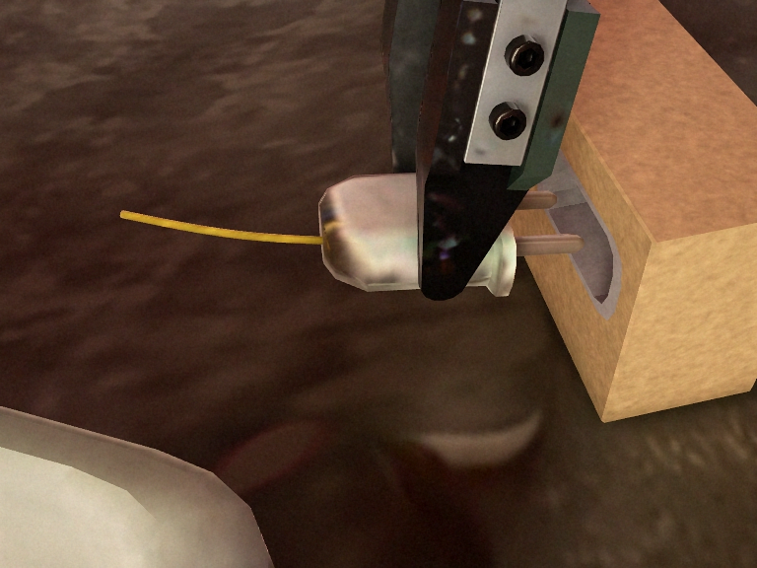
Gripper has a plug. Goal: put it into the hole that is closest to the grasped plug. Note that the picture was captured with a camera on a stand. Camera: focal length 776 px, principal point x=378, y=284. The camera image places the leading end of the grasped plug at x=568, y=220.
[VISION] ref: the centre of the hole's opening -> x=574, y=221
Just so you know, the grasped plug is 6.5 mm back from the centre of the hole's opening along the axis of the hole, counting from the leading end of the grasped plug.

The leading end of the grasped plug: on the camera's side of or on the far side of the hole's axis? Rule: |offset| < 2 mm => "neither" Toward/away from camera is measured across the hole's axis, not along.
camera's side
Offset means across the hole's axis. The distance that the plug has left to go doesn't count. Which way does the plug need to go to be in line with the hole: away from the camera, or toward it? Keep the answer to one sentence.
It needs to go away from the camera.
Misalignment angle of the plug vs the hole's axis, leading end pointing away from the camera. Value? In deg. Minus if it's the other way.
1.2
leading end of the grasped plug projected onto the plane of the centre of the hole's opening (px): x=597, y=214
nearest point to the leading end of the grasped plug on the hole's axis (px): x=547, y=226
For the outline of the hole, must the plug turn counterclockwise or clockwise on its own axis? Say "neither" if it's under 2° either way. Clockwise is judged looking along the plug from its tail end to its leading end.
clockwise
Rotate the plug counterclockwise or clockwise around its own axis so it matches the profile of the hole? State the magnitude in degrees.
clockwise, 10.8°
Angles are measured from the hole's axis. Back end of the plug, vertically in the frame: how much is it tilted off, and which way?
7.7°, up
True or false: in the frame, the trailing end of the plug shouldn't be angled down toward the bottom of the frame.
False
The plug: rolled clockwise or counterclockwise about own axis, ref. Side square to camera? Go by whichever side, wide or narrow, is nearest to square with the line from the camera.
clockwise
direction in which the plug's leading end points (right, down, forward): [0.99, -0.06, 0.12]
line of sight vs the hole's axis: 70.0°
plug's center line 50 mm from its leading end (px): x=333, y=232
